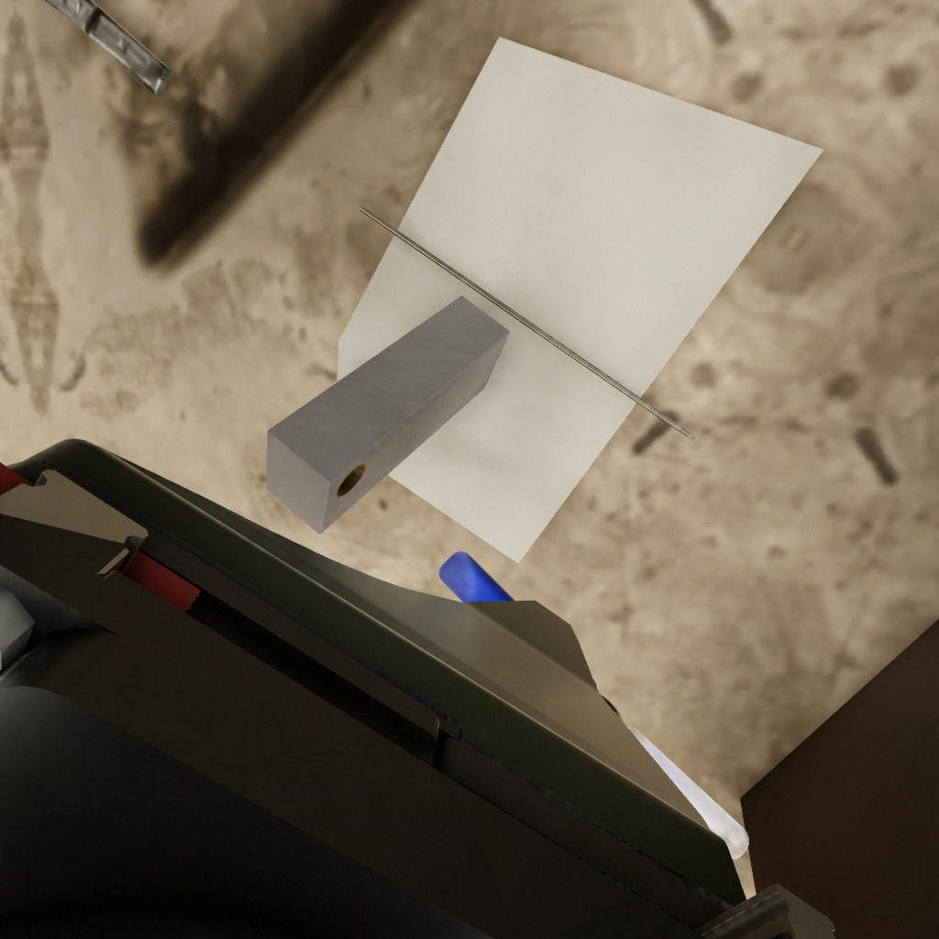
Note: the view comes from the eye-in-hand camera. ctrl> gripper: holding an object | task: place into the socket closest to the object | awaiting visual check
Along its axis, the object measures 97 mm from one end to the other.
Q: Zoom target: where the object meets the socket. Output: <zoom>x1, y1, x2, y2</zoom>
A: <zoom>270, 380, 540, 650</zoom>
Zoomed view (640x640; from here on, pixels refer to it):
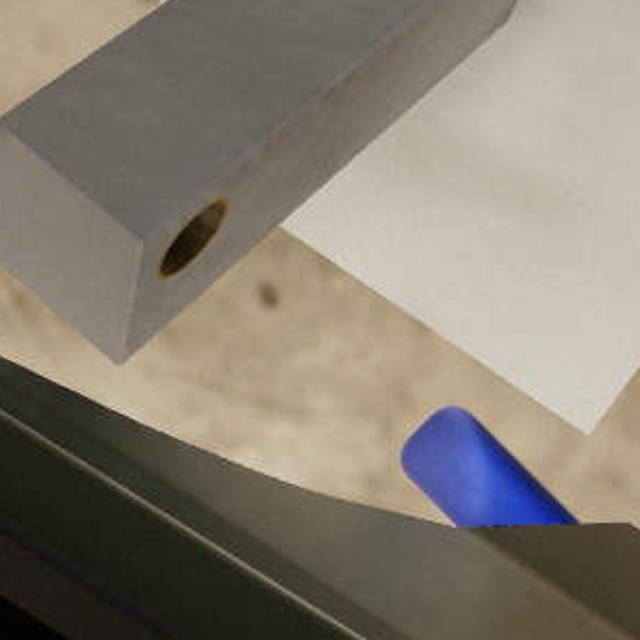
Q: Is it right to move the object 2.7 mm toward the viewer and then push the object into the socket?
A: No. That move goes the wrong way. Tilt the object's tail end 4° toward the top of the picture, pivoting on its leading end. Shift the object 2.7 mm away from the viewer. Then guide it straight in.
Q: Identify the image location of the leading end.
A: (419, 426)
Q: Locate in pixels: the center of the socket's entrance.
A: (193, 239)
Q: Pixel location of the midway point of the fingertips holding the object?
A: (566, 567)
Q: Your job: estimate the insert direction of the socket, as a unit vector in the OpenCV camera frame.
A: [-0.77, -0.62, 0.15]
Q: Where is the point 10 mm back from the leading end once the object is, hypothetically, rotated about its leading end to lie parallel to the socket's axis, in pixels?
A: (489, 484)
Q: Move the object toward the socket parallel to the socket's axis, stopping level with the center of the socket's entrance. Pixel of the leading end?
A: (188, 234)
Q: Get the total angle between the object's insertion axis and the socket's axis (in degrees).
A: 4°
